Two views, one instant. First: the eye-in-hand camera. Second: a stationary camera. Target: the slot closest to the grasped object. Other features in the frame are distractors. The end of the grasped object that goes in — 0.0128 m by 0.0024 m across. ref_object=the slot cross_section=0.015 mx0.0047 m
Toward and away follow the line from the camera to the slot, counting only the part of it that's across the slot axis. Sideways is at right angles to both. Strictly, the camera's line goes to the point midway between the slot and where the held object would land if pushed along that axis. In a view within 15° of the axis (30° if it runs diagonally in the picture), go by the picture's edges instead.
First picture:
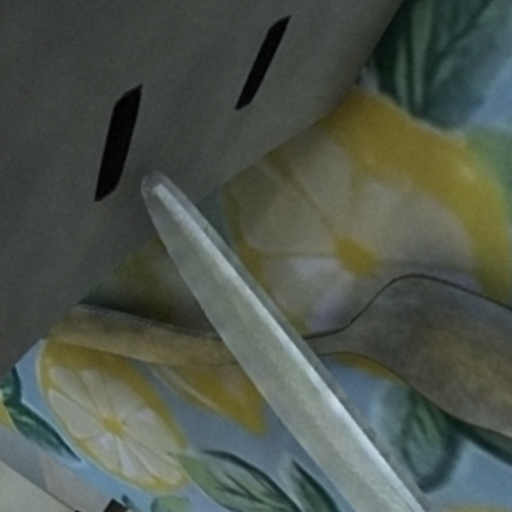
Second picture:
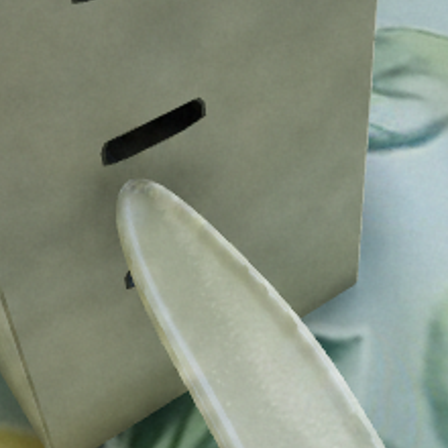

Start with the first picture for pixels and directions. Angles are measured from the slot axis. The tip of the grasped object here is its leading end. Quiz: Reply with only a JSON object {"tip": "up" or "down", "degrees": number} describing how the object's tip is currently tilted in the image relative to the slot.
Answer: {"tip": "up", "degrees": 14}
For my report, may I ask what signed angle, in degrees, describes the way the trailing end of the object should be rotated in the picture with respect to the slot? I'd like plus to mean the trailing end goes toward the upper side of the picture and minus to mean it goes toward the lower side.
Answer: +14°
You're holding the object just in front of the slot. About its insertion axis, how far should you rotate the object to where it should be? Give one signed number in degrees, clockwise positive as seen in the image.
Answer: +8°
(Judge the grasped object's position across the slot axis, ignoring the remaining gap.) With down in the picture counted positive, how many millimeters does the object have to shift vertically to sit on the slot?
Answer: -1 mm
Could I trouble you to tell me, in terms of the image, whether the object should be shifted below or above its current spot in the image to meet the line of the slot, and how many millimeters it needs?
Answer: Above, 1 mm
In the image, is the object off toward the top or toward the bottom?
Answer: Bottom
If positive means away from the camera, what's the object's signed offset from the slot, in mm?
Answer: +7 mm
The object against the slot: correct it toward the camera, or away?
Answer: toward the camera
